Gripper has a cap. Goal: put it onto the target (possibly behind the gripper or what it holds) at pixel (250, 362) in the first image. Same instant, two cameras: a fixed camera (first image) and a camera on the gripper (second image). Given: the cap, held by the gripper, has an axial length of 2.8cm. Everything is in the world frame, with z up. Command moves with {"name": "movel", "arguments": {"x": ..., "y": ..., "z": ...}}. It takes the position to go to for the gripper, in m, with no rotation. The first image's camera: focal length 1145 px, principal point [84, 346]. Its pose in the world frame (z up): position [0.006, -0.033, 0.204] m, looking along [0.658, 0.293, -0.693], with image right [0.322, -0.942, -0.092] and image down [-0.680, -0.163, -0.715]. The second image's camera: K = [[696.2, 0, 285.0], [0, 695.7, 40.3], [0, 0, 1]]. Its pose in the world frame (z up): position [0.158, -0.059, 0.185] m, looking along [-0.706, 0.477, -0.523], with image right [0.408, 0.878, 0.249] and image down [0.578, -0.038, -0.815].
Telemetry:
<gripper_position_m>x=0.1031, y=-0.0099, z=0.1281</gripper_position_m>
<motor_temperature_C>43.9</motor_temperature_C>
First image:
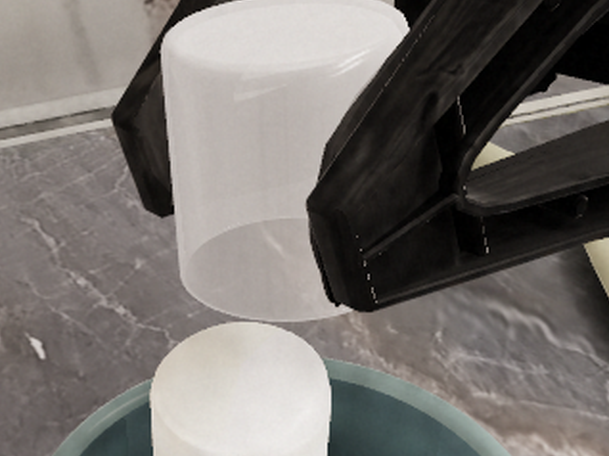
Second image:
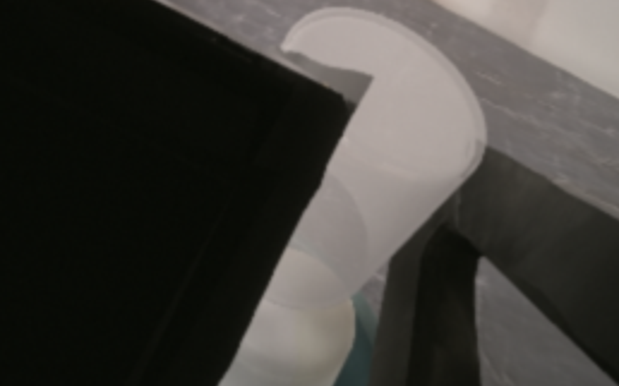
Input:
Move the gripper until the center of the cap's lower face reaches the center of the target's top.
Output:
{"name": "movel", "arguments": {"x": 0.1038, "y": -0.0051, "z": 0.1104}}

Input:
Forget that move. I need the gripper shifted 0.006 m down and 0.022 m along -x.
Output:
{"name": "movel", "arguments": {"x": 0.0811, "y": -0.0099, "z": 0.1221}}
